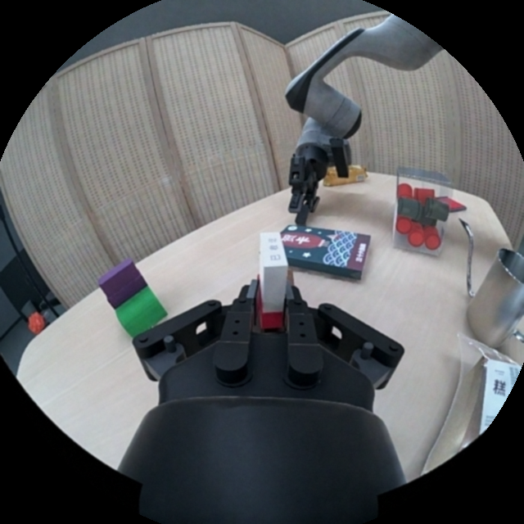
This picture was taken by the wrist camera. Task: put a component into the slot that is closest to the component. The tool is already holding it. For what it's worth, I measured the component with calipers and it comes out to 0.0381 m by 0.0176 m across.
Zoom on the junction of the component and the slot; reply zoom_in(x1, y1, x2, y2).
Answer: zoom_in(190, 190, 360, 360)
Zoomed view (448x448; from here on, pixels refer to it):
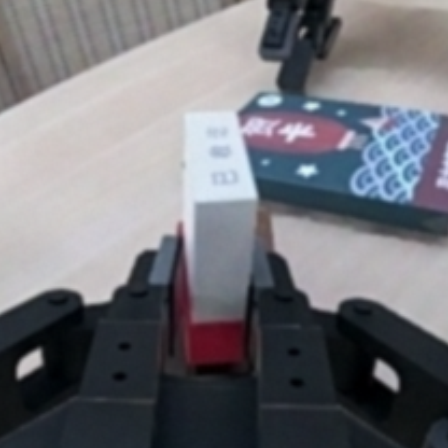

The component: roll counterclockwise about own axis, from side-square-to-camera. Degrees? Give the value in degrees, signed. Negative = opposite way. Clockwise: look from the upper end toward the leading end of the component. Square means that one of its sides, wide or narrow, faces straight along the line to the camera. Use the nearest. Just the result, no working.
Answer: +8

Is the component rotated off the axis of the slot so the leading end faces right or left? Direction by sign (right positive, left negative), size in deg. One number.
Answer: -10

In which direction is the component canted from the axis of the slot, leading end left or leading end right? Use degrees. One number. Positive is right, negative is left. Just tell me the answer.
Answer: -10

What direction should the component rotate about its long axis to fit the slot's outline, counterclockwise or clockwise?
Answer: clockwise

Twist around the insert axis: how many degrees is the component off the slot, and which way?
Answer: 6°, counterclockwise

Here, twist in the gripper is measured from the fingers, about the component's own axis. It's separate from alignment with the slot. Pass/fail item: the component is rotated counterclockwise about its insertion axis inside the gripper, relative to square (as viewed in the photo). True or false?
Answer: True

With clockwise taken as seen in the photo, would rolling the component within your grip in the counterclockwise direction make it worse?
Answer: Yes

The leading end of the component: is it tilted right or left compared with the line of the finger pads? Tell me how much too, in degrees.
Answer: 0°

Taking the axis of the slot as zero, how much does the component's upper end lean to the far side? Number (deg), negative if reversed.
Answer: -10

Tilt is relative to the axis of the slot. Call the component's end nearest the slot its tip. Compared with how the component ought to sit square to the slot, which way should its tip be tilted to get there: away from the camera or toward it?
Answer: Toward it

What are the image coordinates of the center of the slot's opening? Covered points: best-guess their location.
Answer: [217, 325]

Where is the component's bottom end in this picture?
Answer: [211, 311]

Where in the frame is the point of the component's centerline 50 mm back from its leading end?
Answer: [215, 198]

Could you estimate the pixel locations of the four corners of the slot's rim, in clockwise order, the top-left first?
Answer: [191, 286], [244, 280], [248, 371], [185, 377]

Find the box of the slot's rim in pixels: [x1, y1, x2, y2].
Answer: [185, 280, 248, 377]

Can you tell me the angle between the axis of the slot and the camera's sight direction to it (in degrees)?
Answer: 41°

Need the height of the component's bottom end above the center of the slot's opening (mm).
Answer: 7 mm

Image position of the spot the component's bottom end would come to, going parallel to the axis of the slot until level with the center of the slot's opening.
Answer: [214, 325]

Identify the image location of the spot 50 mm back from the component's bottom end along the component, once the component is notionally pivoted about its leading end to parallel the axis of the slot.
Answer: [177, 185]
